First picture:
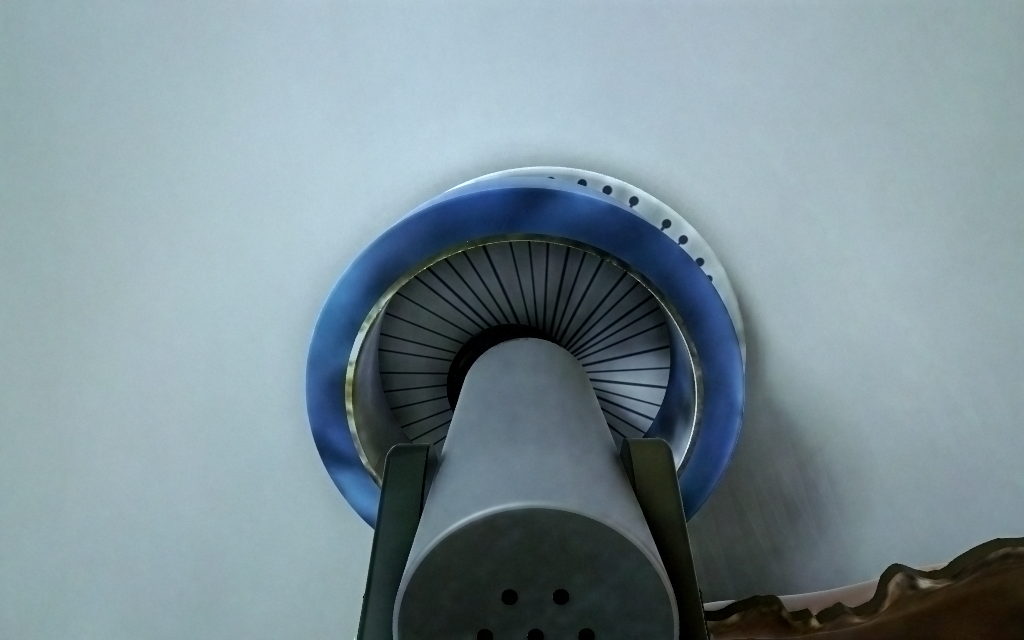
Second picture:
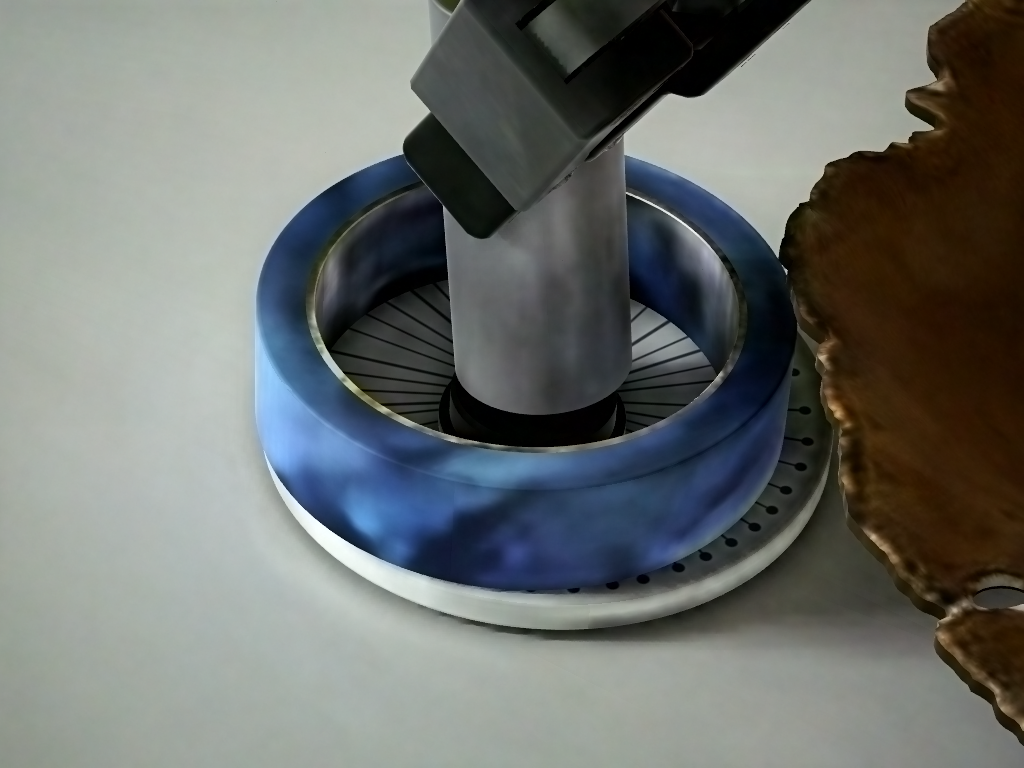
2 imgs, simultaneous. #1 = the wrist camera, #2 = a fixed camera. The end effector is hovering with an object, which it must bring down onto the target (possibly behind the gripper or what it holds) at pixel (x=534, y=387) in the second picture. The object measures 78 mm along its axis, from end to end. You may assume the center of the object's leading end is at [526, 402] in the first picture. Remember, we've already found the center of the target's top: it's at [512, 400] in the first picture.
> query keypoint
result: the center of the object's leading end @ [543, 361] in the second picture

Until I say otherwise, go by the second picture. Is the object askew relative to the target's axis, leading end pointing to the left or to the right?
Right

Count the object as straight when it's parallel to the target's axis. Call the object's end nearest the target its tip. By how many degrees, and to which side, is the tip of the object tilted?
5.9° to the right

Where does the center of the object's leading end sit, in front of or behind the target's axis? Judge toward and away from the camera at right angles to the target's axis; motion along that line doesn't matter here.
Behind

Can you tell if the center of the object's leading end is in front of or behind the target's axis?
Behind

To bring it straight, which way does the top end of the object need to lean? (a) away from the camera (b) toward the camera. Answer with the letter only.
b
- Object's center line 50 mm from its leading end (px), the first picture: [530, 507]
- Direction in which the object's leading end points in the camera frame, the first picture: [0.01, -0.19, 0.98]
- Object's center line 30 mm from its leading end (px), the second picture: [535, 220]
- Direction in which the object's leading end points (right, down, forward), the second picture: [0.05, 0.80, 0.60]
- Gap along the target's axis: 3 mm
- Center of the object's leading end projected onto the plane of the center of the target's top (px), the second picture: [542, 374]
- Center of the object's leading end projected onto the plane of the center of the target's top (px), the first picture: [526, 396]
